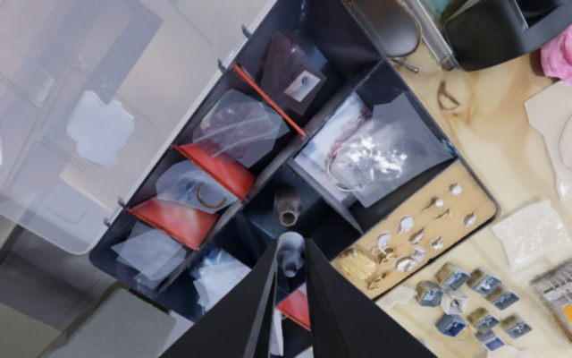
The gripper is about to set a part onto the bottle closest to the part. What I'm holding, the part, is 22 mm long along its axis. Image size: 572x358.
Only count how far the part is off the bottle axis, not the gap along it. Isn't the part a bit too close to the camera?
No

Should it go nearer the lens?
Yes

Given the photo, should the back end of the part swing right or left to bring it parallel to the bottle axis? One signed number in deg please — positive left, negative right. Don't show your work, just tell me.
-4

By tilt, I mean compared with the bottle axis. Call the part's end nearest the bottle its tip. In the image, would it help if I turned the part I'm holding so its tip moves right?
No

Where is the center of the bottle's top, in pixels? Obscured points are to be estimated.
(288, 218)

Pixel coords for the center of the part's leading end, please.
(291, 243)

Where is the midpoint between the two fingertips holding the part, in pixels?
(290, 248)

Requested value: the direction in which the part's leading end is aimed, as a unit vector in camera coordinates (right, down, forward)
[0.05, -0.31, 0.95]

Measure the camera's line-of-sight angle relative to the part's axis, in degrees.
37

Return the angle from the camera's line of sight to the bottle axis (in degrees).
31

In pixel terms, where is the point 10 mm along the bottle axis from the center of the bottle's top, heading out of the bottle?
(288, 226)

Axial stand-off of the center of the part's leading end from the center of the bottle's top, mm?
22.0 mm

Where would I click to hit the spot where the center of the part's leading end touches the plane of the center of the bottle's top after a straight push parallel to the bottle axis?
(290, 223)

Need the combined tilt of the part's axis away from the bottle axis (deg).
4
